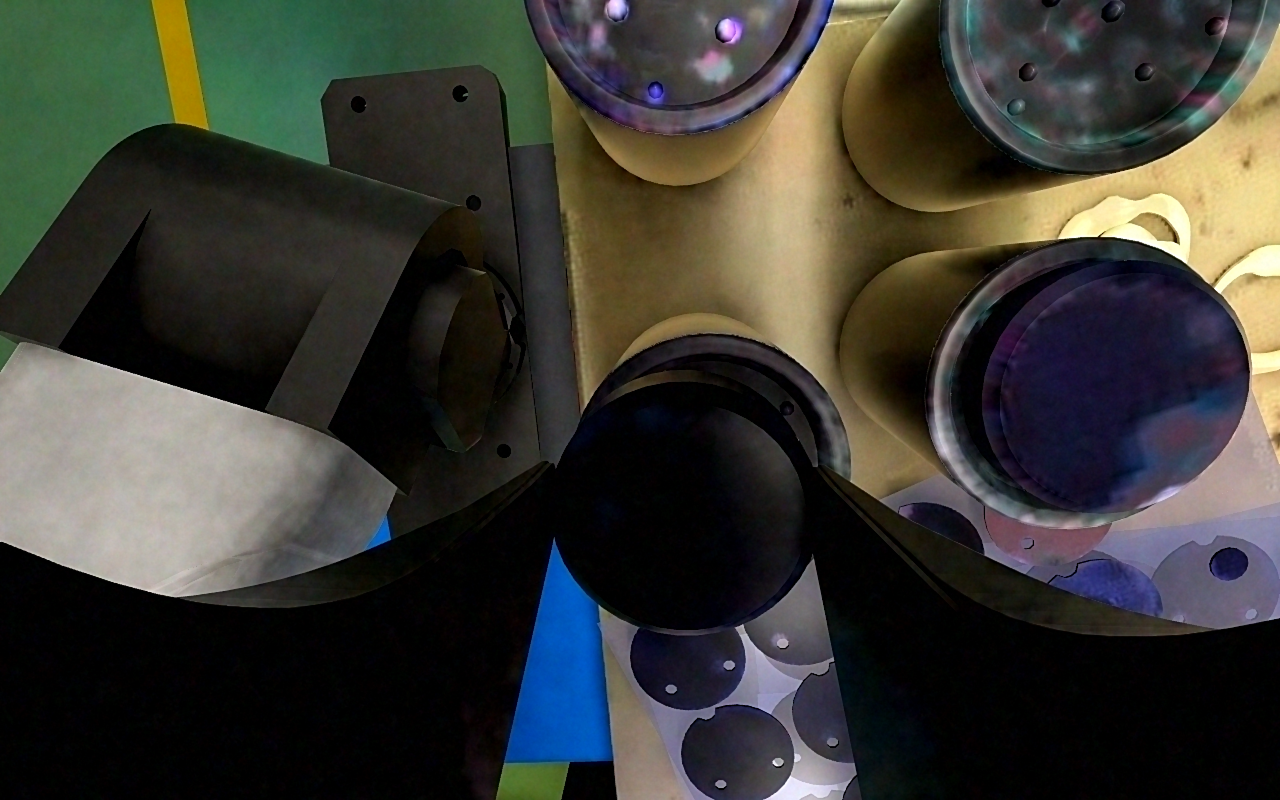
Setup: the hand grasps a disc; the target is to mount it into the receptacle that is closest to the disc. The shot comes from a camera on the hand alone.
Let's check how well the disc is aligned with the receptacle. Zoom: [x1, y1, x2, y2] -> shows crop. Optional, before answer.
[510, 260, 1020, 770]
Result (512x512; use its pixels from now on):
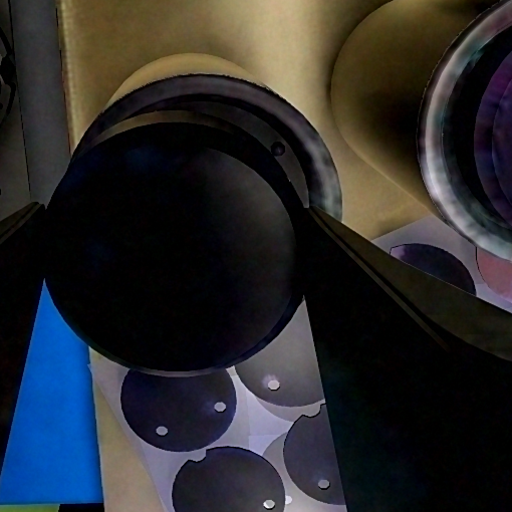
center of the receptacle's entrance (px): [199, 215]
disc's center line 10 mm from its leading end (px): [174, 247]
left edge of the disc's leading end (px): [53, 238]
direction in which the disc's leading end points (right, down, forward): [0.07, -0.22, 0.97]
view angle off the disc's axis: 20°
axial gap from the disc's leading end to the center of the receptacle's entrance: 13.1 mm
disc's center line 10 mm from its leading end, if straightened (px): [174, 246]
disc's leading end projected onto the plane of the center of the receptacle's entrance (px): [174, 215]

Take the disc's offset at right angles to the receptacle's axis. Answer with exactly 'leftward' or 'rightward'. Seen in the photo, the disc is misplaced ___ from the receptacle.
leftward

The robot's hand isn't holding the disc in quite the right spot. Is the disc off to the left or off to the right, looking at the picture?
It's off to the left.
